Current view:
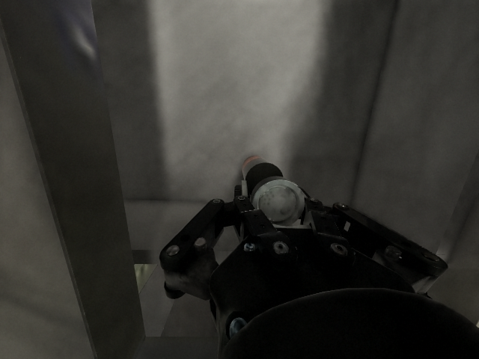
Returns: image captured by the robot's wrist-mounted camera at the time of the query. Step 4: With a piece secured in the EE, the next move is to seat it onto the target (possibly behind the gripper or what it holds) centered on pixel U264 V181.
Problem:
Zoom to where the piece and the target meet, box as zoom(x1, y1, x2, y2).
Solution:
zoom(230, 140, 330, 240)
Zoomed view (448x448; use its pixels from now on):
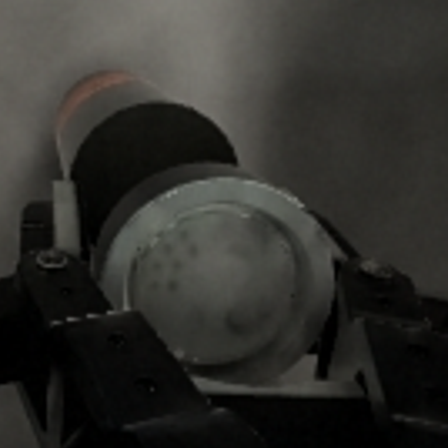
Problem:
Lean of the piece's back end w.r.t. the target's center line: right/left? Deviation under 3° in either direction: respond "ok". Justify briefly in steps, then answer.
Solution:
Leading end at (199, 266)
10 mm back along its center line: (213, 287)
If it were straight, that would be at (213, 287)
The difference has a component of 0.0 px left
At about 5.69 px/mm, that's 0.0 / 5.69 = 0.0 mm
Its back end leans asin(0.0 / 10) = 0° that way
So: ok
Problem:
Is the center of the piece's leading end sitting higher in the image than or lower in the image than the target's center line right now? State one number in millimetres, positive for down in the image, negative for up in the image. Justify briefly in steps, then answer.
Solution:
Leading end at (199, 266), target at (154, 187)
Gap along the axis ≈ 33.6 mm
Pushed straight on, it lands at (166, 212)
Its miss has a component of 25.6 px down in the image
Scale that way ≈ 4.1 px/mm
Offset = 25.6 / 4.1 = 6.2 mm
So: 6.2
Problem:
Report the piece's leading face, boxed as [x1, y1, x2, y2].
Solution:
[93, 163, 306, 361]
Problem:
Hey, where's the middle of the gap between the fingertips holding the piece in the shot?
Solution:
(162, 217)
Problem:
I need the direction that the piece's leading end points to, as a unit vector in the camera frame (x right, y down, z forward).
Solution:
[-0.02, -0.25, 0.97]
